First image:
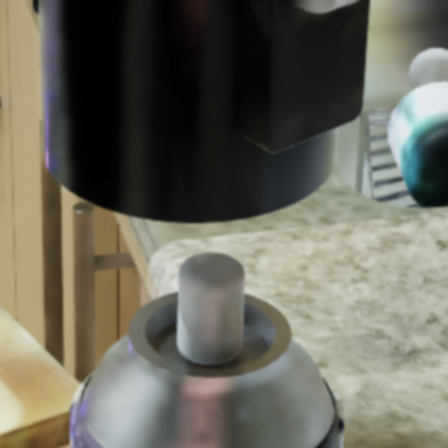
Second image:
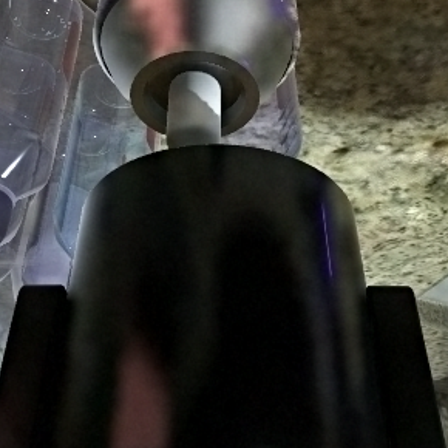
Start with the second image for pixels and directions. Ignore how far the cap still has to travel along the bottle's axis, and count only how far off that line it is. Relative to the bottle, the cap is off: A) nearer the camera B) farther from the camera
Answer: A
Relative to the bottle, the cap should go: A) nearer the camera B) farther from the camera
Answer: B
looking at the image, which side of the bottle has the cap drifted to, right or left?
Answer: right
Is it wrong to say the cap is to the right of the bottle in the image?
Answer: No
